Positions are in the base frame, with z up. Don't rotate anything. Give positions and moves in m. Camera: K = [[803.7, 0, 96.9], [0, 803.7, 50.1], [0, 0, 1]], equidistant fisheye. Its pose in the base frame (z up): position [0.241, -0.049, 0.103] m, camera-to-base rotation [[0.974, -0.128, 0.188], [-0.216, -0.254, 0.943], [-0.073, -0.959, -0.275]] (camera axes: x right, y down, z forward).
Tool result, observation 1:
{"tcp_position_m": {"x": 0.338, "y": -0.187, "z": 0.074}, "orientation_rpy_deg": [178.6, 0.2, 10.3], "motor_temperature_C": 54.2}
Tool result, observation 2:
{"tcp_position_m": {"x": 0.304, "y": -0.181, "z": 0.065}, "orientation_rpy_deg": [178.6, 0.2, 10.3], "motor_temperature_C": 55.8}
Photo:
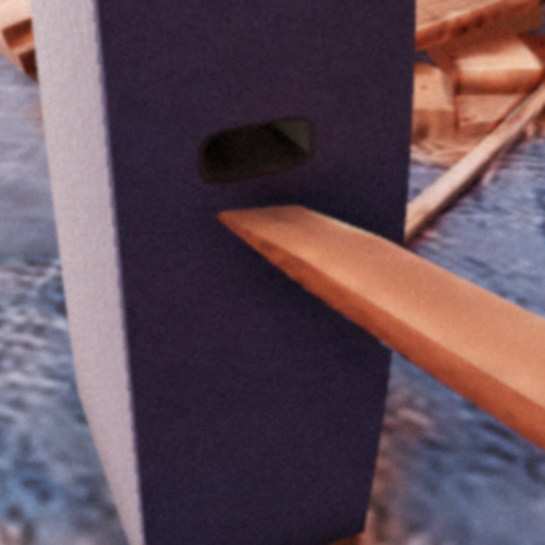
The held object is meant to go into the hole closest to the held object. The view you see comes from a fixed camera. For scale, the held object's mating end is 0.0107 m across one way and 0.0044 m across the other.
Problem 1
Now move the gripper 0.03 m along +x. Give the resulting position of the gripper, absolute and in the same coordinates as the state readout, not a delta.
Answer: {"x": 0.334, "y": -0.181, "z": 0.065}
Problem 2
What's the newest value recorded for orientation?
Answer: [178.6, 0.2, 10.3]
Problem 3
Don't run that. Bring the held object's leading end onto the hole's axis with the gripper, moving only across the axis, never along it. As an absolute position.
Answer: {"x": 0.305, "y": -0.181, "z": 0.071}
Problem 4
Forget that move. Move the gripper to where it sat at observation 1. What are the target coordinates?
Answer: {"x": 0.338, "y": -0.187, "z": 0.074}
